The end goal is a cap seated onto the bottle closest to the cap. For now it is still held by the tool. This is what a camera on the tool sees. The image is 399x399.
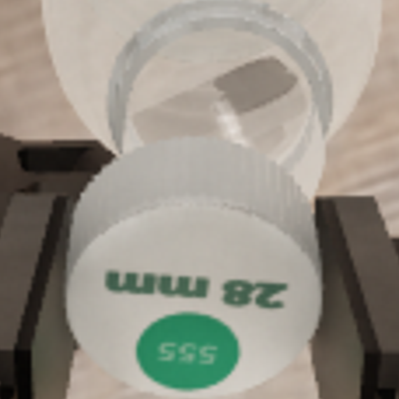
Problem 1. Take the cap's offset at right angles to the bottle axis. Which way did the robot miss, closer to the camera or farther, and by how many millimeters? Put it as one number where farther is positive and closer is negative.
+7.6 mm
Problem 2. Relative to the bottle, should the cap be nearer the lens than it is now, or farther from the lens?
Nearer
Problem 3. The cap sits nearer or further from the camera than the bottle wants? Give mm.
Further, 7.6 mm.
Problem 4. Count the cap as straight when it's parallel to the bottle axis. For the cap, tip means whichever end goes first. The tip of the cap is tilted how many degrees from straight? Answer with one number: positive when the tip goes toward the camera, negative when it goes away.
+6.7°
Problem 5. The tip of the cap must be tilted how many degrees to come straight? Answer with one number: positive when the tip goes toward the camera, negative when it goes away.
-6.7°
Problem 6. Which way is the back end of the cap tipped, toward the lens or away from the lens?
Away from the lens
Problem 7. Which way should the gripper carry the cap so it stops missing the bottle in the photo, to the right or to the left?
It should carry it to the right.
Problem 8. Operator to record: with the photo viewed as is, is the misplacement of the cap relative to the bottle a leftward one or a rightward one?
Leftward
